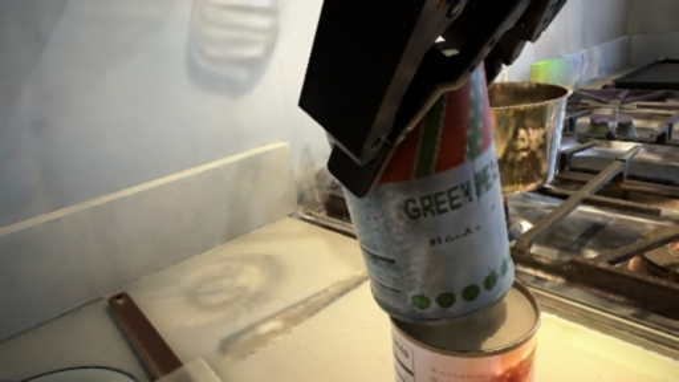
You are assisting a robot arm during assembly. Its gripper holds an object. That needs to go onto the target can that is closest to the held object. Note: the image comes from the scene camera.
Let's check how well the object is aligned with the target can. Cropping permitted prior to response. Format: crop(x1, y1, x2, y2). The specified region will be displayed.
crop(260, 2, 640, 382)
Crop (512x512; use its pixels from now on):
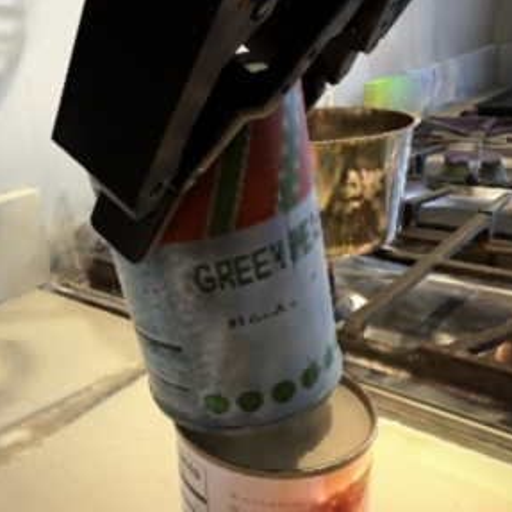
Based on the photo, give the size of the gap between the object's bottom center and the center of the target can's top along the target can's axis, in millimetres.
8.1 mm
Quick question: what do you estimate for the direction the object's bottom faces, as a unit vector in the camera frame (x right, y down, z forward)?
[0.27, 0.88, 0.40]
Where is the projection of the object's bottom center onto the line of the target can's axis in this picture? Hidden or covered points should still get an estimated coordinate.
[270, 385]
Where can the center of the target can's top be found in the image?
[270, 404]
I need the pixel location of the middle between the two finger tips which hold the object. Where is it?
[182, 204]
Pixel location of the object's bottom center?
[242, 368]
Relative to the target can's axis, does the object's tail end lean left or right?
Left
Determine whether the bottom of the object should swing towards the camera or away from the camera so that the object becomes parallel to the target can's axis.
Towards
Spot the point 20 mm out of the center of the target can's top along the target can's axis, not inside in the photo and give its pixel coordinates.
[269, 357]
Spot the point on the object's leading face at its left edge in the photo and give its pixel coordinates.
[150, 377]
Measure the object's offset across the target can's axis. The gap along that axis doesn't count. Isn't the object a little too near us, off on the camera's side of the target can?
No
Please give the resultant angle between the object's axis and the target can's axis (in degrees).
10.2°
